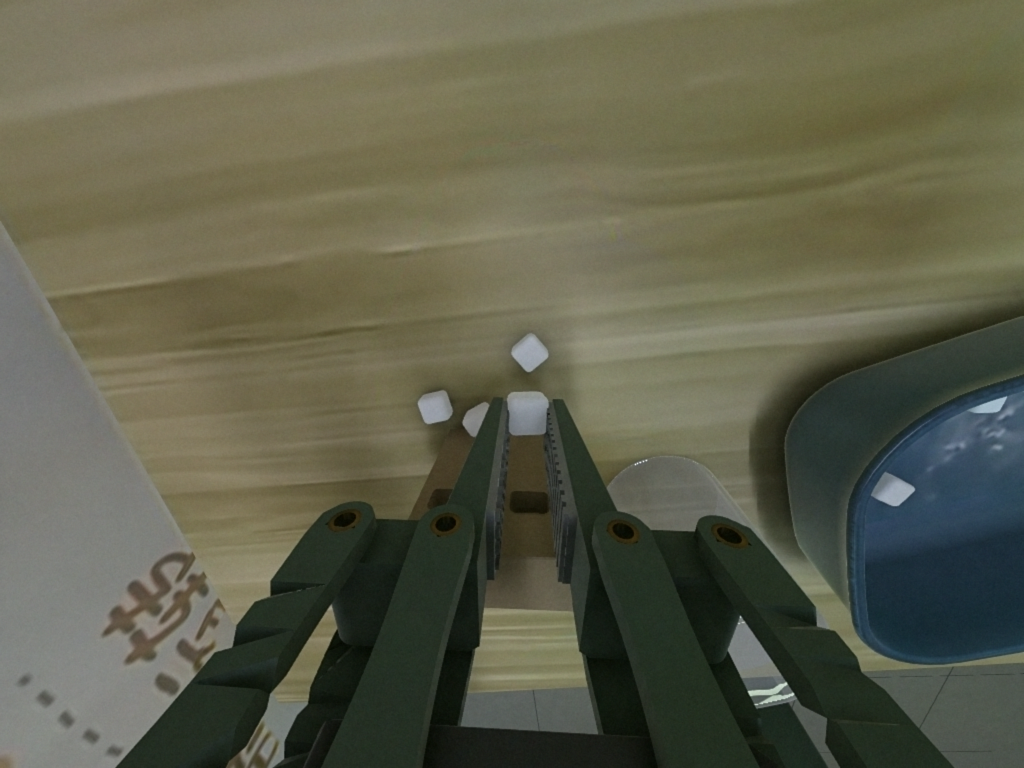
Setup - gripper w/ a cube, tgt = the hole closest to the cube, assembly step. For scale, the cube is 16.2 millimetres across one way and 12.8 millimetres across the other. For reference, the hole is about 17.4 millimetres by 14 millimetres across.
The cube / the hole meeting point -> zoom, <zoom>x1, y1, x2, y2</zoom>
<zoom>420, 380, 590, 550</zoom>
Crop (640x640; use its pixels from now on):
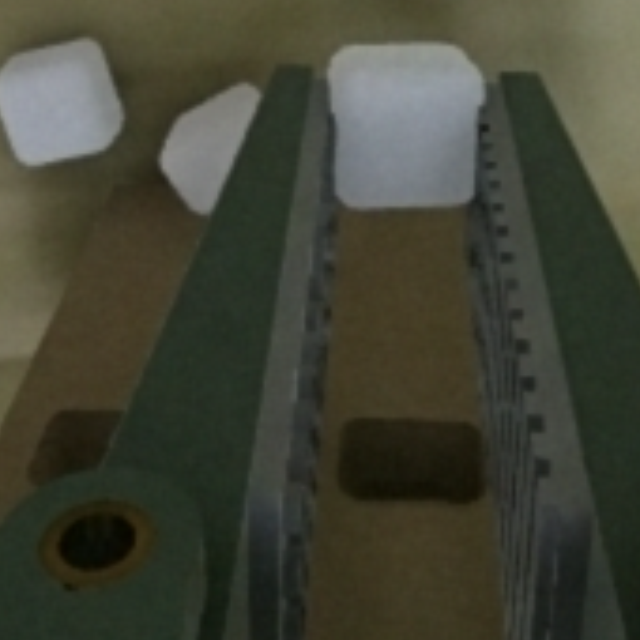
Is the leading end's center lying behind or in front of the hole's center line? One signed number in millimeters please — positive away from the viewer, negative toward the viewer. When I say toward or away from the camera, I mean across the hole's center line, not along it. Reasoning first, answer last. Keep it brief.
Leading end at [400, 190], hole at [411, 458]
Gap along the axis ≈ 31.7 mm
Pushed straight in, it lands at [394, 418]
Its miss has a component of 38.7 px away from the viewer
Scale that way ≈ 5.58 px/mm
Offset = 38.7 / 5.58 = 6.9 mm
So: +6.9
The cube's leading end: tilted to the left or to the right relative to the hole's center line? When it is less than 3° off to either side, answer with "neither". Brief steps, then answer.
Leading end at [400, 190]
10 mm back along its center line: [403, 108]
If it were straight, that would be at [402, 110]
The difference has a component of 0.4 px to the right
At about 8.94 px/mm, that's 0.4 / 8.94 = 0.0 mm
Its back end leans asin(0.0 / 10) = 0° that way
So: neither
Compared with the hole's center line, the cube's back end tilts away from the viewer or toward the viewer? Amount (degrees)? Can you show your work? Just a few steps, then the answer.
If it were straight, the cube would be seen about 62° from end-on
It's seen about 66° from end-on
Its back end leans 66 - 62 = 4° away from the viewer, so its leading end points toward the viewer
So: 4° away
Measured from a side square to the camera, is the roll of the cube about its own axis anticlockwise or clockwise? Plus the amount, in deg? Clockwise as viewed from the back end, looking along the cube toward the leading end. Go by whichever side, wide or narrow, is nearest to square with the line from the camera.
11° anticlockwise
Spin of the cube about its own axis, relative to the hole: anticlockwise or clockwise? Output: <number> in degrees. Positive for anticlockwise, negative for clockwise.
+10
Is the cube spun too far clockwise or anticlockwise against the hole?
anticlockwise
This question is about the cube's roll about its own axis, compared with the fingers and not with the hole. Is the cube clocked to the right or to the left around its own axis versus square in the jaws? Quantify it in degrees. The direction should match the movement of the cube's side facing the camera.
9° right
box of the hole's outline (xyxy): [334, 417, 489, 504]
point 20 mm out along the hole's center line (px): [415, 313]
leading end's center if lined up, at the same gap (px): [418, 221]
